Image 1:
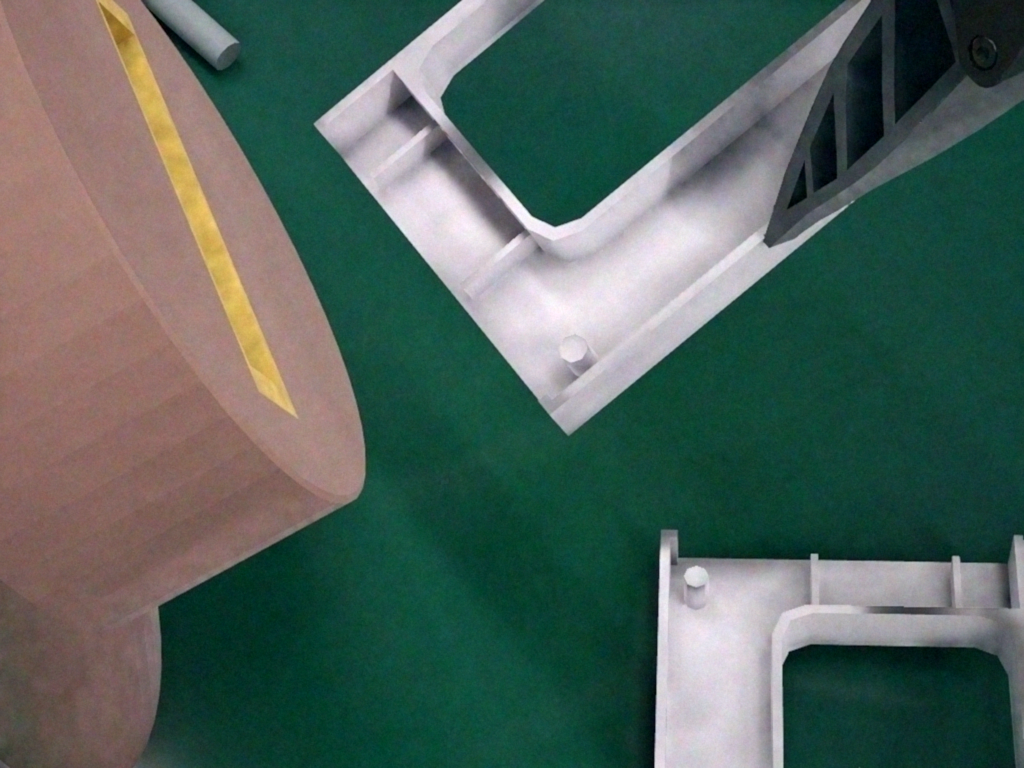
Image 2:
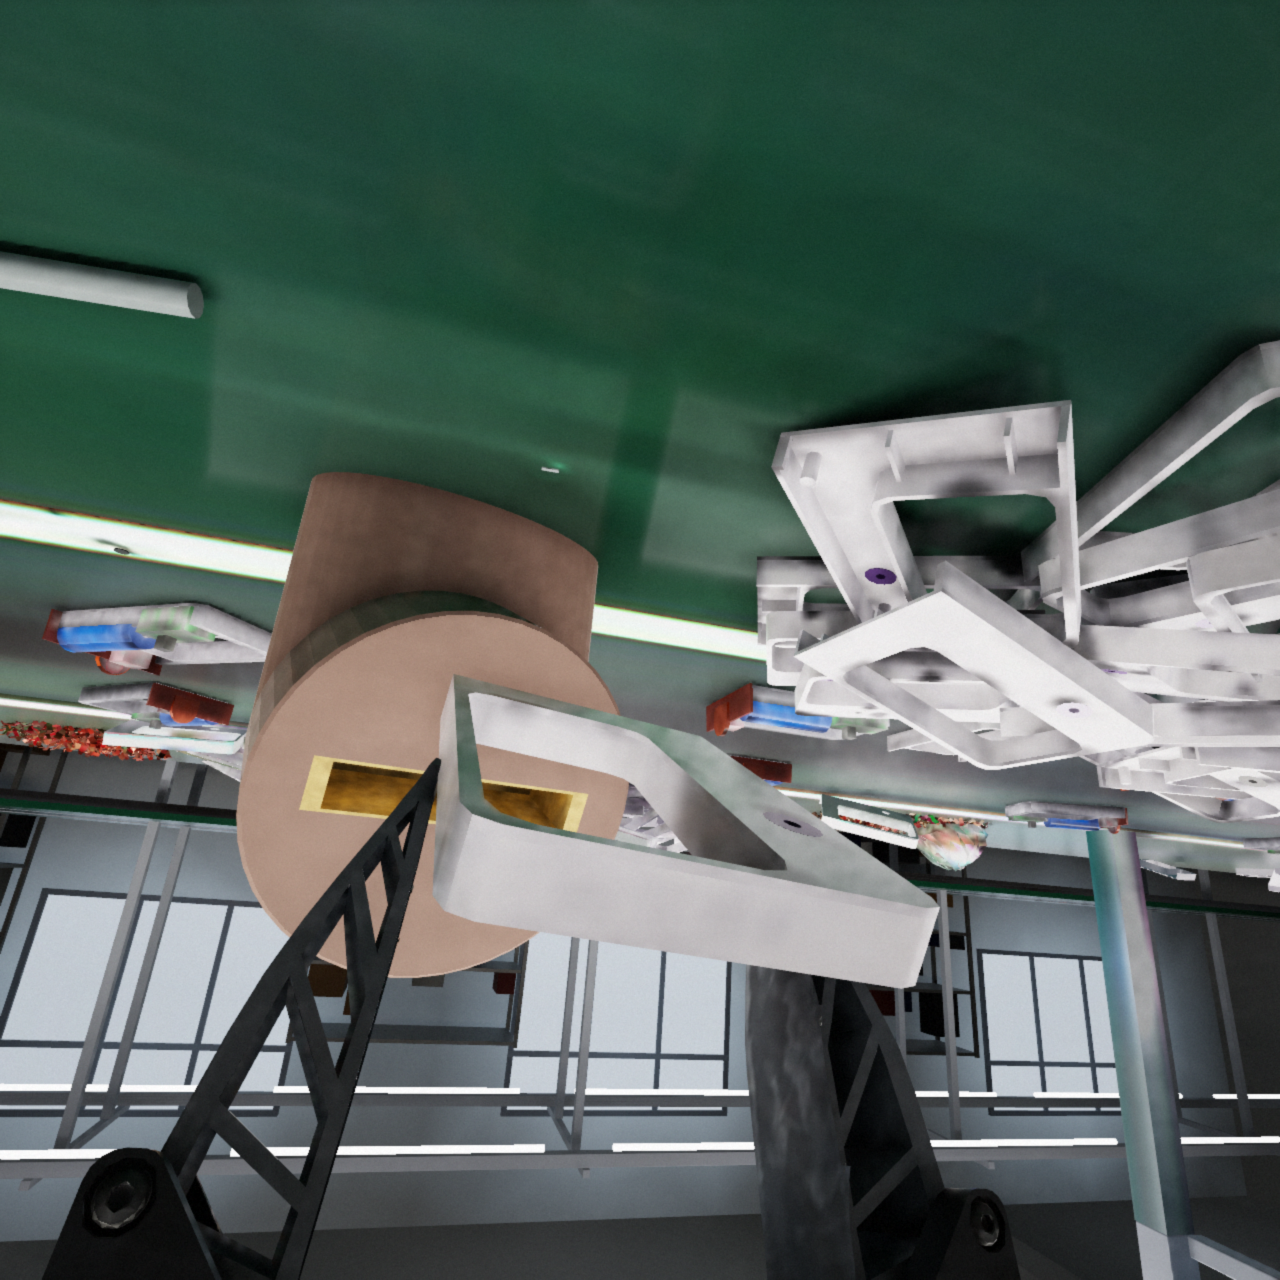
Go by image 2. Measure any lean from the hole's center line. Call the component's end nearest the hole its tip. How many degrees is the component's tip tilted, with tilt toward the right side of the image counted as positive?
11°

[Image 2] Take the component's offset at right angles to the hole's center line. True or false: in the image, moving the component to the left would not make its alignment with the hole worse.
True

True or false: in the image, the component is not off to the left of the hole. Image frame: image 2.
True

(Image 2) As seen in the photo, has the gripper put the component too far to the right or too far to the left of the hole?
It has put it too far to the right.

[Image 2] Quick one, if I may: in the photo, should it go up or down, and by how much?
Down, 23.6 mm

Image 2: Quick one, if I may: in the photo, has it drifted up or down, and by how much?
Up, 23.6 mm

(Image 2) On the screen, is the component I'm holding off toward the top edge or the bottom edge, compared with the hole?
top

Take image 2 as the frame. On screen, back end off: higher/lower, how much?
Higher, 6°

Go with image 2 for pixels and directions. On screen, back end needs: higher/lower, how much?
Lower, 6°
